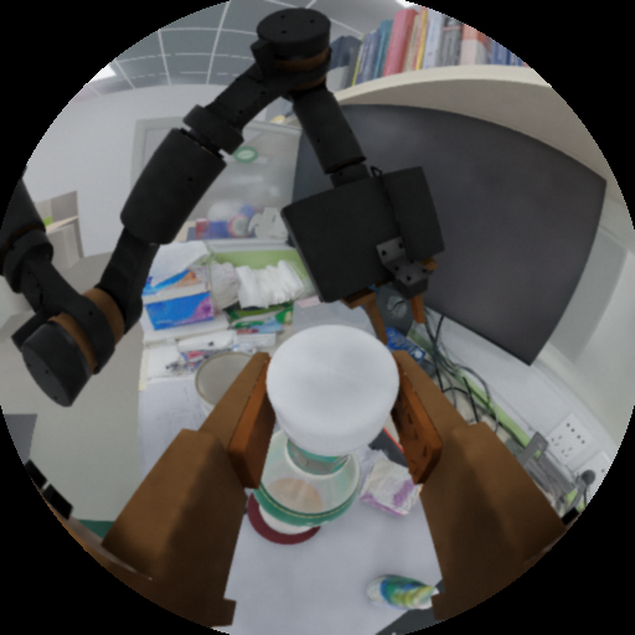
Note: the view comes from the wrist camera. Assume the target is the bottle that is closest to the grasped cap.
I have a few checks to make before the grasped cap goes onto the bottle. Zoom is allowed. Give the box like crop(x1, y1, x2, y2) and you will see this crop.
crop(200, 340, 420, 560)
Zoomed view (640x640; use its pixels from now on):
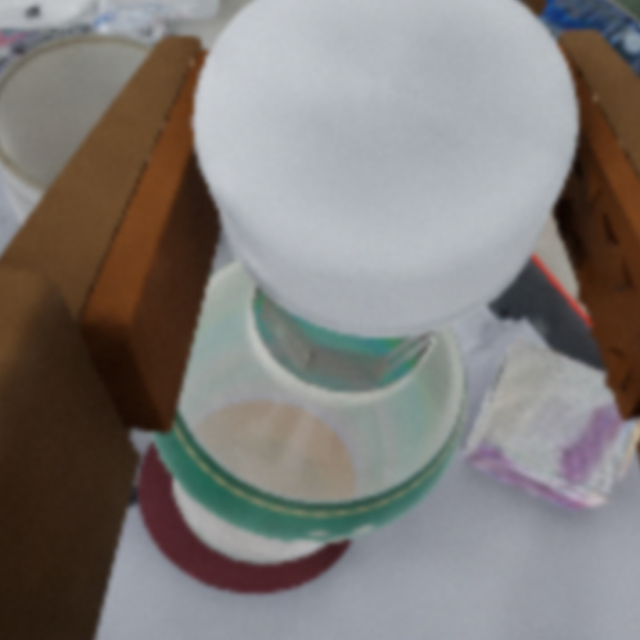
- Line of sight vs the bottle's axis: 29 degrees

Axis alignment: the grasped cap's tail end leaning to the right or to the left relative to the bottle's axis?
Left

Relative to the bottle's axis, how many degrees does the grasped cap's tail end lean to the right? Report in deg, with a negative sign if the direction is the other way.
-7
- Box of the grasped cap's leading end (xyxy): [221, 52, 545, 339]

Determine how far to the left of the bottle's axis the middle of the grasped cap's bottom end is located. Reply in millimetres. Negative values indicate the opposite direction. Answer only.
1
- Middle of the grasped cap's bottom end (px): [383, 181]

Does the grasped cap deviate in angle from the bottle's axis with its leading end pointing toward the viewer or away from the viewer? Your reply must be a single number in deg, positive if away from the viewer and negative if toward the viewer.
14

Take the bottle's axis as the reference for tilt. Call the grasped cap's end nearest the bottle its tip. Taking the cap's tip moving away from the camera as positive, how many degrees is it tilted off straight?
14°

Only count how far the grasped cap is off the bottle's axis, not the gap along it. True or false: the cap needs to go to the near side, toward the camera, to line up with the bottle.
False
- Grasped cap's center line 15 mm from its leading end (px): [386, 95]
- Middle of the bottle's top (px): [357, 281]
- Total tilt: 16 degrees
